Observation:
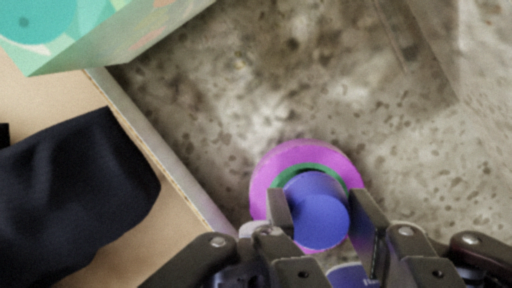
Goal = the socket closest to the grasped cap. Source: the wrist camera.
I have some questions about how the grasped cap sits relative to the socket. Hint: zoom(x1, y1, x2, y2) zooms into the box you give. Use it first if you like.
zoom(240, 118, 410, 288)
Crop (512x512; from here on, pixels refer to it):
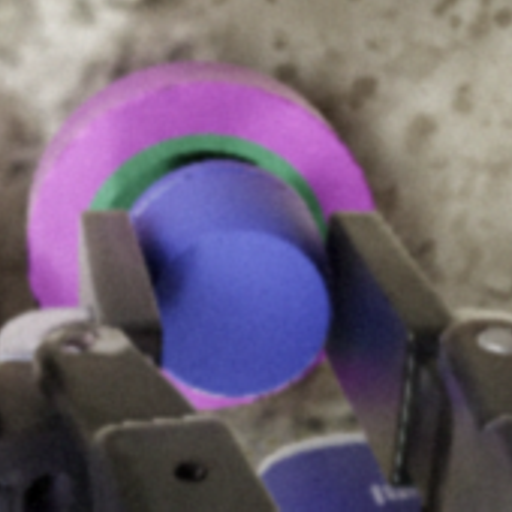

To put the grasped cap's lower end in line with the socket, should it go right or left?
left

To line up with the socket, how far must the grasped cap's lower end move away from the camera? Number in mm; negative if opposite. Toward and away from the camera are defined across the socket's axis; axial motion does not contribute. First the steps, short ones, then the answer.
Leading end at (217, 254), socket at (203, 253)
Gap along the axis ≈ 11.8 mm
Pushed straight in, it lands at (206, 226)
Its miss has a component of 24.7 px toward the camera
Scale that way ≈ 5.57 px/mm
Offset = 24.7 / 5.57 = 4.4 mm
Final answer: 4.4
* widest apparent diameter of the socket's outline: 216 px
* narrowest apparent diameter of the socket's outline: 199 px
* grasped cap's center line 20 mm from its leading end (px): (237, 310)
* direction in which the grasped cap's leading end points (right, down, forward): [0.00, -0.25, 0.97]
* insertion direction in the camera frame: [0.00, -0.25, 0.97]
